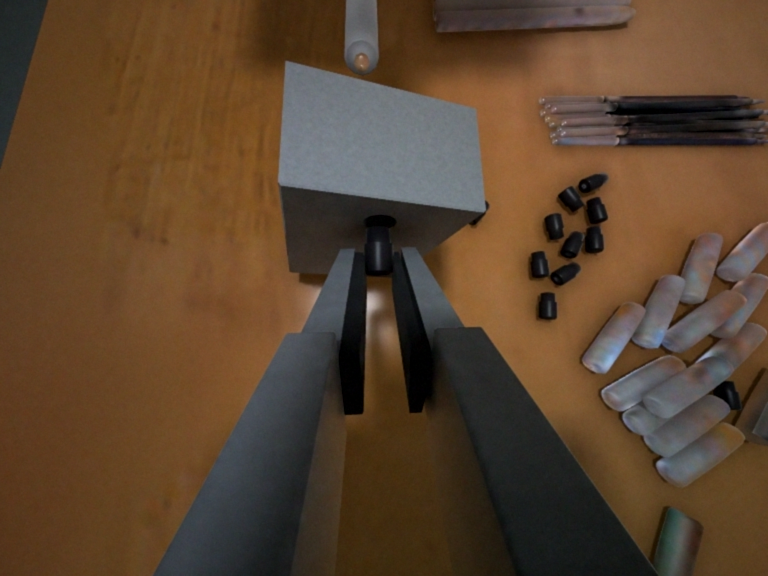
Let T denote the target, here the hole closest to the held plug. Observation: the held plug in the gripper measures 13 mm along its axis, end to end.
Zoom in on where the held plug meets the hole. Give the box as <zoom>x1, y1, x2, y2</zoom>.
<zoom>340, 190, 440, 290</zoom>
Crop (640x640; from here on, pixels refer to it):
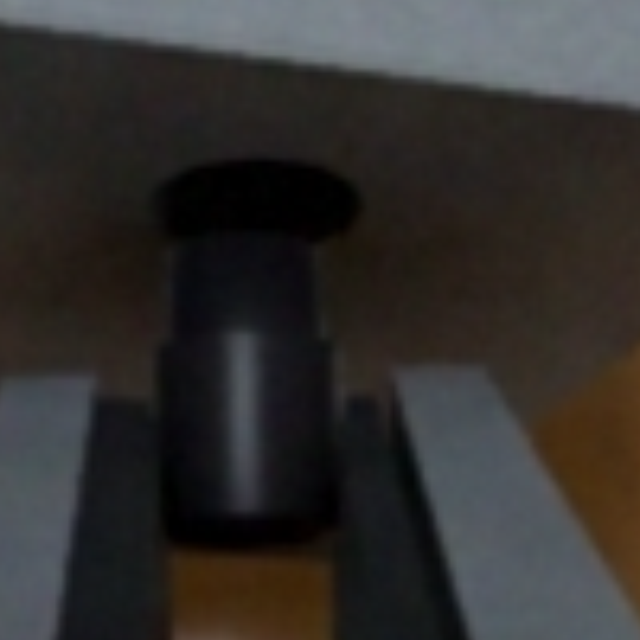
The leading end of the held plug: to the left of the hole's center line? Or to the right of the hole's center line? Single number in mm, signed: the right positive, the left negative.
-1
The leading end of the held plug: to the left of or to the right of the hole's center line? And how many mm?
1 mm left
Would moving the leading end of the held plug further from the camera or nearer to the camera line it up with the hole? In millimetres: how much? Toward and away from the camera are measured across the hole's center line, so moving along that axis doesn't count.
0 mm
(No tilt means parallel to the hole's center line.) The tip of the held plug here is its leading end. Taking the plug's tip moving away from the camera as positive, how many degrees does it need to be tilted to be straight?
6°
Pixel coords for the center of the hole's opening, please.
(254, 208)
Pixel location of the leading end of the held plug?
(243, 253)
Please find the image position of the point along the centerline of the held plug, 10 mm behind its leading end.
(248, 482)
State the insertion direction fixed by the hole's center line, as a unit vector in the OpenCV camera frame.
[-0.02, -0.98, 0.20]
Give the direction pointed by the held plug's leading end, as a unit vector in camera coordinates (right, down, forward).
[-0.02, -1.00, 0.09]
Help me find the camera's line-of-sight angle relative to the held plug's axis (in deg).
73
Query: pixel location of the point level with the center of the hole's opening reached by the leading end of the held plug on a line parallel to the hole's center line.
(242, 212)
